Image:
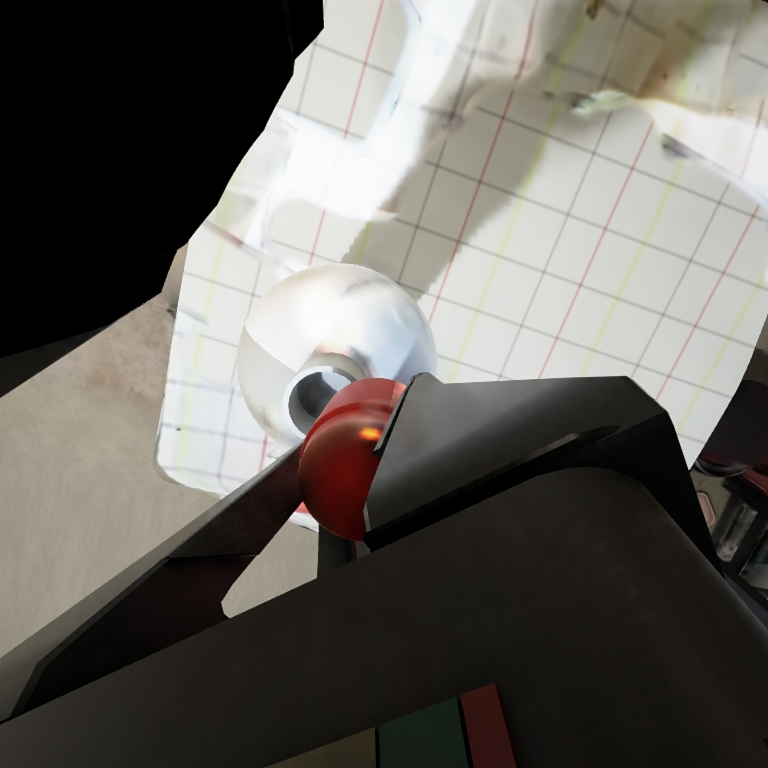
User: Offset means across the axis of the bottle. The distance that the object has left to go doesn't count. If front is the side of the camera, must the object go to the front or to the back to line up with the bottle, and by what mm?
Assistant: To the front, 1.7 mm.
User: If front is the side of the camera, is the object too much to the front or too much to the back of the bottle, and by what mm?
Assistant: Too much to the back, 1.7 mm.
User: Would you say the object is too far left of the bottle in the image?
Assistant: No
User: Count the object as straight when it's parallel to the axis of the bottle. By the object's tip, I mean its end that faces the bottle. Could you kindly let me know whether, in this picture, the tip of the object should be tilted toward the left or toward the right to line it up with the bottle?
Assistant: The tip should be tilted toward the left.
